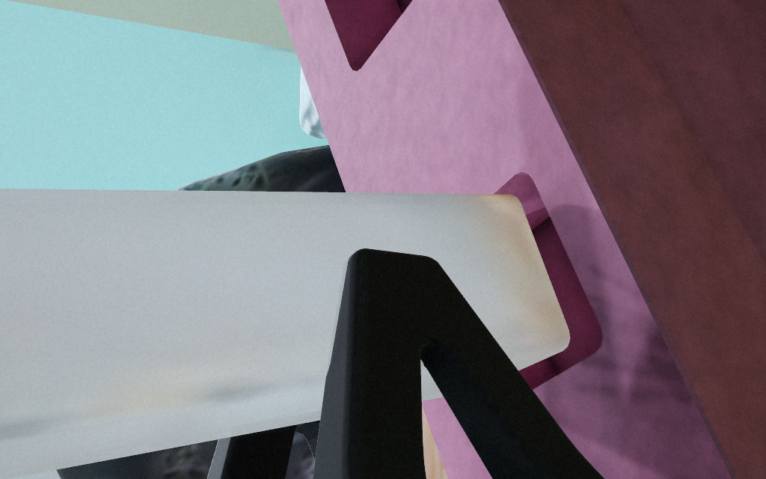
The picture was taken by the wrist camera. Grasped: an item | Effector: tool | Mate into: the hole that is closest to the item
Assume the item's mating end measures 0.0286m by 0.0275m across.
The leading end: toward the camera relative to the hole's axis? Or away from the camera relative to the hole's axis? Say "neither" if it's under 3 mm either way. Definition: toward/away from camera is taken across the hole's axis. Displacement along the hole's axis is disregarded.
neither
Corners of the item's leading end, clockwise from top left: [418, 255], [516, 185], [577, 344], [465, 399]
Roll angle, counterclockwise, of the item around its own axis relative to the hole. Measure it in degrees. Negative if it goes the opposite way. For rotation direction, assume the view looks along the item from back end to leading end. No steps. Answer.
-5
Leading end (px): [490, 295]
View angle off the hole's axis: 47°
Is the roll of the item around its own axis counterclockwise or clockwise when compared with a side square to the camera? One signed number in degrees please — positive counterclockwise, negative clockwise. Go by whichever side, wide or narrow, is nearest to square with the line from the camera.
20
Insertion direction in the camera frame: [0.82, -0.03, 0.58]
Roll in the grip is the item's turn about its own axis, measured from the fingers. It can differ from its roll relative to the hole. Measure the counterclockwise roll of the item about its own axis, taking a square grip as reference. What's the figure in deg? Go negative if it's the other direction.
-1
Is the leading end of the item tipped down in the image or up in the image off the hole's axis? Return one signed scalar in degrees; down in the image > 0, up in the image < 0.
1
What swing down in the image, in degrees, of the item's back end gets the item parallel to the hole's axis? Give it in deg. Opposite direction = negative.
1
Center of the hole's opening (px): [504, 295]
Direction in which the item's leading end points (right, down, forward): [0.77, -0.01, 0.64]
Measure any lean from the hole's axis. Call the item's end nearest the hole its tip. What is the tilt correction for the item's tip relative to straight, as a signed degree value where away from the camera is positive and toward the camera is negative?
-5°
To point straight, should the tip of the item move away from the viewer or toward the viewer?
toward
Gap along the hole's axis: 4 mm
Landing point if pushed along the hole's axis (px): [506, 294]
